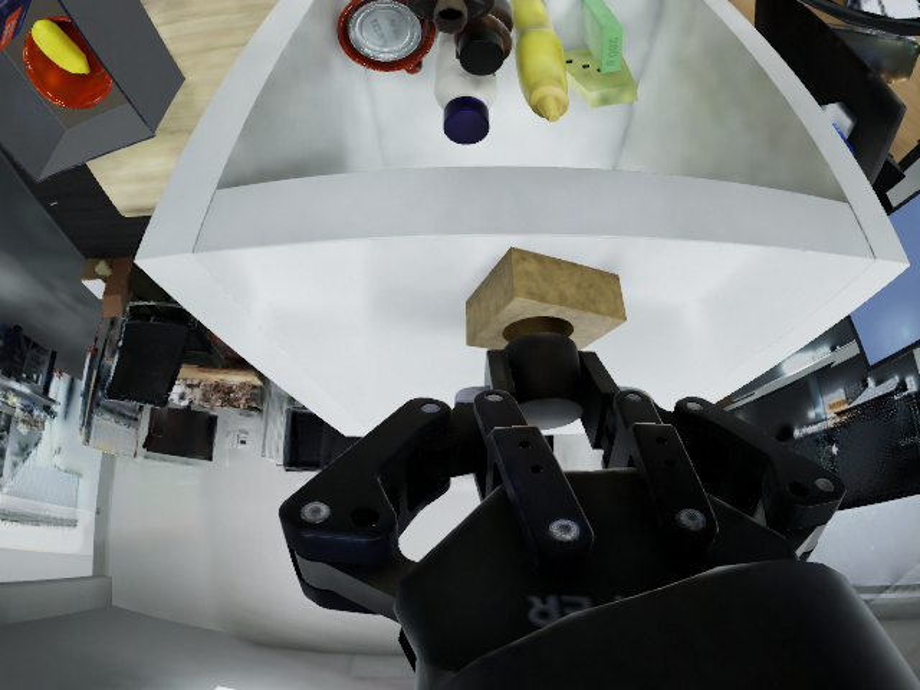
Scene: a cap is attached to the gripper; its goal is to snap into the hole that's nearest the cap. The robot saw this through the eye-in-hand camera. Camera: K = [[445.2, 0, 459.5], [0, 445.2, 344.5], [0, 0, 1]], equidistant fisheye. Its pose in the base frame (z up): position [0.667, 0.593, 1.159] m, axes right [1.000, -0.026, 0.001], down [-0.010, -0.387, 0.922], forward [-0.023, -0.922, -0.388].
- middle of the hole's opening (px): [537, 332]
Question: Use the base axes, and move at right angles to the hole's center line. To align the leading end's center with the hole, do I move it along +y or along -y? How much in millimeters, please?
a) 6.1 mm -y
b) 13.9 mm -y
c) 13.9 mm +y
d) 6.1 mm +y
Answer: b
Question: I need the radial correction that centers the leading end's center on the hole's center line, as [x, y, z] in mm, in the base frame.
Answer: [2.5, -13.9, 0.0]
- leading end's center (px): [539, 354]
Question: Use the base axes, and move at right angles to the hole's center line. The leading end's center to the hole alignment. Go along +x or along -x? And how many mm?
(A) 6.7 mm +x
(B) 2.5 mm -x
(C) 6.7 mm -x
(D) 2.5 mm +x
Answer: D
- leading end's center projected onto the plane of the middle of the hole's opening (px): [536, 318]
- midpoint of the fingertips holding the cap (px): [538, 374]
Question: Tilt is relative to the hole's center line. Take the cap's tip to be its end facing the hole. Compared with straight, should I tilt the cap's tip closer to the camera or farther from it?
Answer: Closer to the camera.
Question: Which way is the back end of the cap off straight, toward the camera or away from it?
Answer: Toward the camera, by 11°.
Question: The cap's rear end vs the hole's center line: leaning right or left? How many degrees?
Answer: right, 1°
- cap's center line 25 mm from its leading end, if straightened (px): [543, 416]
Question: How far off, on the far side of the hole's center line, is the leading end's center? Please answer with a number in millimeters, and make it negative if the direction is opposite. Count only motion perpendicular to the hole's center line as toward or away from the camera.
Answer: -14.1
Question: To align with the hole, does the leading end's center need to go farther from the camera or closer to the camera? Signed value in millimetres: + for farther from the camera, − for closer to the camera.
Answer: 14.1
